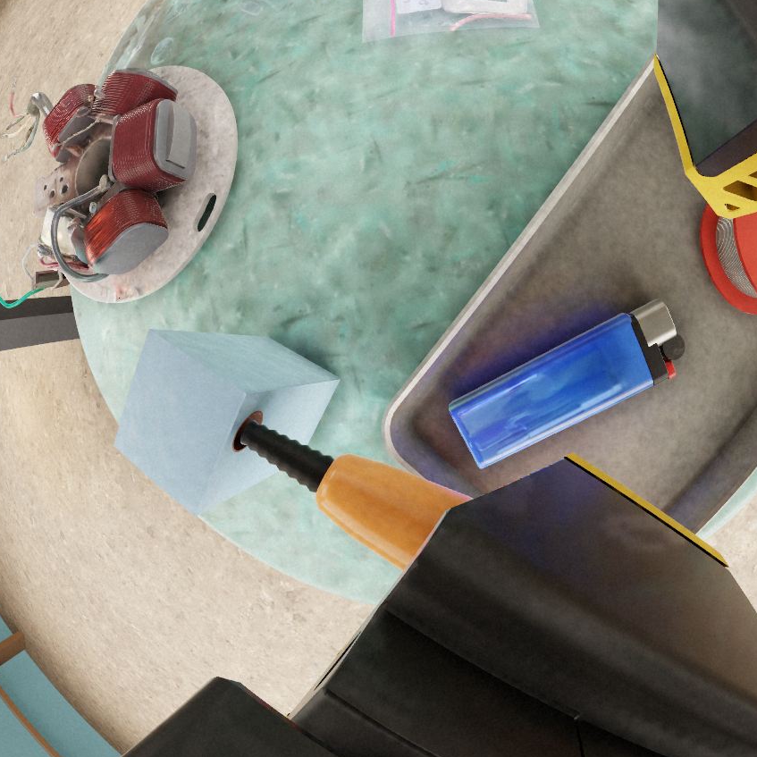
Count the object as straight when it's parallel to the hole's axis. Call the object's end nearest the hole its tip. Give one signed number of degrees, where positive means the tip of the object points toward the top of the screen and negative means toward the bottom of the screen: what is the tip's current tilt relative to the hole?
-3
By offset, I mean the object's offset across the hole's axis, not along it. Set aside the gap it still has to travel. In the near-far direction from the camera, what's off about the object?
It's too near the camera.
